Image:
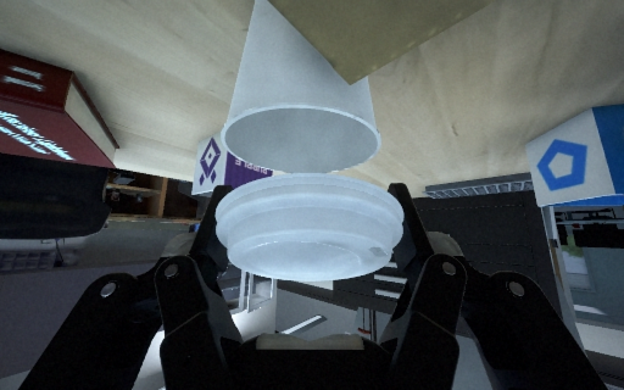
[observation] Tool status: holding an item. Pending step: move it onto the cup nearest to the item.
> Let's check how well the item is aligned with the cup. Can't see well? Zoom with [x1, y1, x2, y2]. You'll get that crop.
[150, 30, 450, 330]
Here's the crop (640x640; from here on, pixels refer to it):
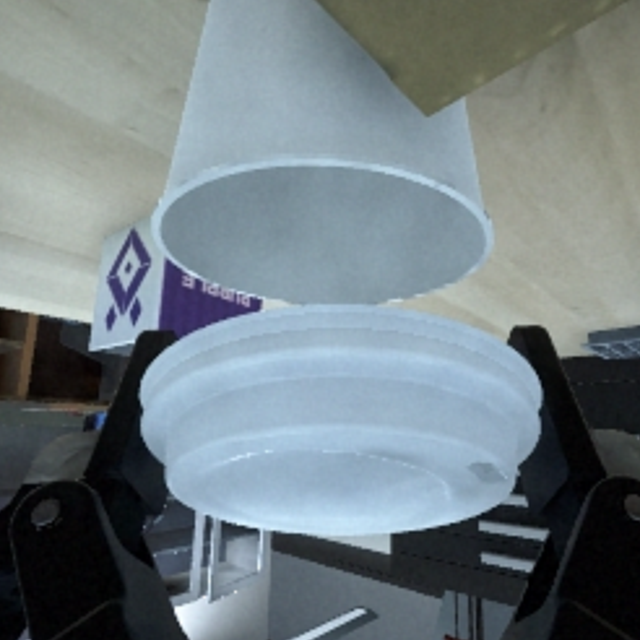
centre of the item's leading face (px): (341, 427)
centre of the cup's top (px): (325, 259)
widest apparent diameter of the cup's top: 343 px
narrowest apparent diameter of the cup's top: 146 px
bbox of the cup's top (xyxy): [150, 158, 494, 306]
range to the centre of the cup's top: 10.4 cm
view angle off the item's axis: 65°
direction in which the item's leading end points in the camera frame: [0.00, -0.82, 0.57]
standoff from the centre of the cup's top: 0.0396 m
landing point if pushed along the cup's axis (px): (344, 259)

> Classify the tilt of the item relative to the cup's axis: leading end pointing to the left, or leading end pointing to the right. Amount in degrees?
0°

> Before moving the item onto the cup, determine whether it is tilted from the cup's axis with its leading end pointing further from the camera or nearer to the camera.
further

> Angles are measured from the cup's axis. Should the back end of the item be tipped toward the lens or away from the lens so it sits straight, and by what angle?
Away from the lens, 24°
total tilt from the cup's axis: 24°
